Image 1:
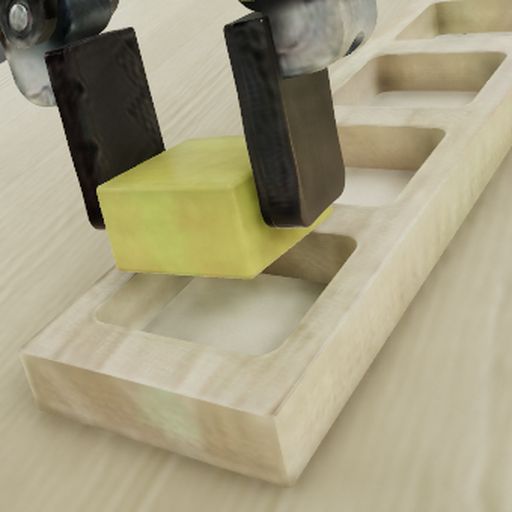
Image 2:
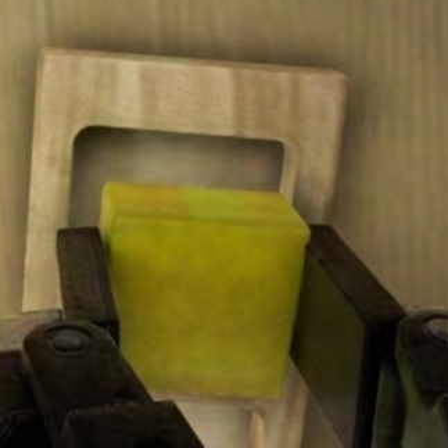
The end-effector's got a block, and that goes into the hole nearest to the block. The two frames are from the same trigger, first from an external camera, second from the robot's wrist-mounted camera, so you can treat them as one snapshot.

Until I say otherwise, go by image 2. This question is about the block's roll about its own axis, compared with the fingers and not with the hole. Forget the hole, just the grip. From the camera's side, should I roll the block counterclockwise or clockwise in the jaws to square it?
counterclockwise
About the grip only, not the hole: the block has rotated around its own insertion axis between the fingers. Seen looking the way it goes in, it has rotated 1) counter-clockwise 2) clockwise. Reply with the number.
2
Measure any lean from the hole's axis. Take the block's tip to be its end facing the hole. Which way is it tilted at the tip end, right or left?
left
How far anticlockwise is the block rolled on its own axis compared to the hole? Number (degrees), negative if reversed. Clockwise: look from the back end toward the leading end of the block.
0
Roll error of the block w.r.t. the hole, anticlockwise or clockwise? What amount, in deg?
0°
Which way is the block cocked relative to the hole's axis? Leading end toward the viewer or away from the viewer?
toward
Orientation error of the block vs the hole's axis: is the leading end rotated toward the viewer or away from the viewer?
toward
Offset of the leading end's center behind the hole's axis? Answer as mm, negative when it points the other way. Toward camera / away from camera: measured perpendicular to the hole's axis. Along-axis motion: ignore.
4.0
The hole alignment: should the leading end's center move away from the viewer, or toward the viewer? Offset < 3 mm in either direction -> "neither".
toward
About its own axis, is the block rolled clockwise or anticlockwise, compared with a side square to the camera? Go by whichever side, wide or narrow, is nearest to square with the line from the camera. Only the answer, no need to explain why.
clockwise
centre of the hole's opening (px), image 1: (227, 277)
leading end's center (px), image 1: (226, 243)
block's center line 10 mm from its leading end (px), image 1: (214, 194)
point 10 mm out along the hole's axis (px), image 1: (216, 231)
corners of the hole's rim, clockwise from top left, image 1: (85, 318), (196, 218), (367, 237), (269, 358)
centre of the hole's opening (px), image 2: (175, 238)
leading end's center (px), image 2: (182, 267)
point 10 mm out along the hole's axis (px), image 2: (180, 253)
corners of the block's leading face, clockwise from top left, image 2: (103, 179), (284, 191), (257, 349), (85, 339)
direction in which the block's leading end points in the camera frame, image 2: [-0.01, -0.32, 0.95]
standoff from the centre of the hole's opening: 5.1 mm
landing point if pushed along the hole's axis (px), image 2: (180, 259)
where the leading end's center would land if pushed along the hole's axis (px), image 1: (231, 266)
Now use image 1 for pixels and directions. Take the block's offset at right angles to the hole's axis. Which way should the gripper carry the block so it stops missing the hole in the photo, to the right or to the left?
It should carry it to the left.
